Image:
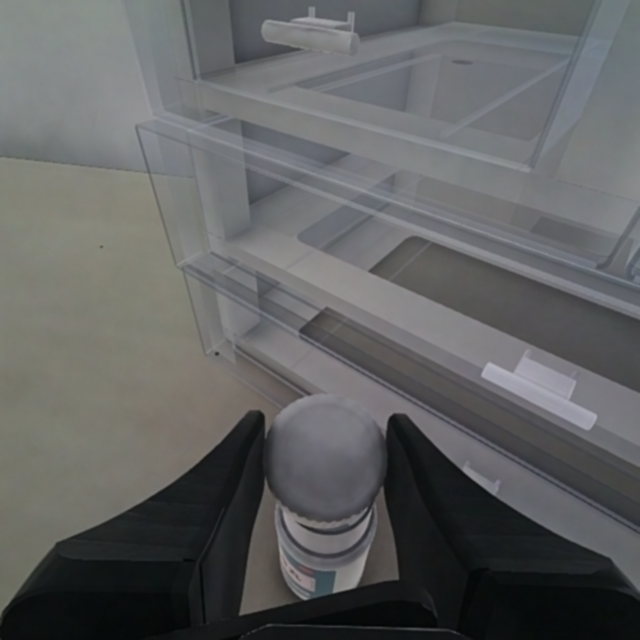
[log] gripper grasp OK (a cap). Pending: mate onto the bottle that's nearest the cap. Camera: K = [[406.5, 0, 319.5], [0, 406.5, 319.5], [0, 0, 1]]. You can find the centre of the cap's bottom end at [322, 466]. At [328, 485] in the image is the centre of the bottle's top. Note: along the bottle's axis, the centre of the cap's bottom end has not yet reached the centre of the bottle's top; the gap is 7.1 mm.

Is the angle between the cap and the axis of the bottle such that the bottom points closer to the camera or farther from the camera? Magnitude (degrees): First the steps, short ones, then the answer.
If it were straight, the cap would be seen about 27° from end-on
It's seen about 12° from end-on
Its back end leans 27 - 12 = 15° closer to the camera, so its bottom points farther from the camera
Final answer: 15 deg farther
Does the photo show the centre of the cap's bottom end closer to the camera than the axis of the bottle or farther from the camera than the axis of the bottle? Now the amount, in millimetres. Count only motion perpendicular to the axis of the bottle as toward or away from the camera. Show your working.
Bottom at [322, 466], bottle at [328, 485]
Gap along the axis ≈ 7.1 mm
Pushed straight on, it lands at [322, 476]
Its miss has a component of 7.6 px farther from the camera
Scale that way ≈ 2.95 px/mm
Offset = 7.6 / 2.95 = 2.6 mm
Final answer: 2.6 mm farther
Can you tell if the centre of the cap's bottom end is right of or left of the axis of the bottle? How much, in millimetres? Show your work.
Bottom at [322, 466], bottle at [328, 485]
Gap along the axis ≈ 7.1 mm
Pushed straight on, it lands at [322, 476]
Its miss has a component of 7.0 px left
Scale that way ≈ 3.05 px/mm
Offset = 7.0 / 3.05 = 2.3 mm
Final answer: 2.3 mm left
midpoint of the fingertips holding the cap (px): [325, 437]
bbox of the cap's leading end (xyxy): [266, 412, 378, 528]
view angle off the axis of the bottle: 25 deg
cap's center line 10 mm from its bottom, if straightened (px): [323, 450]
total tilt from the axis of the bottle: 15 deg
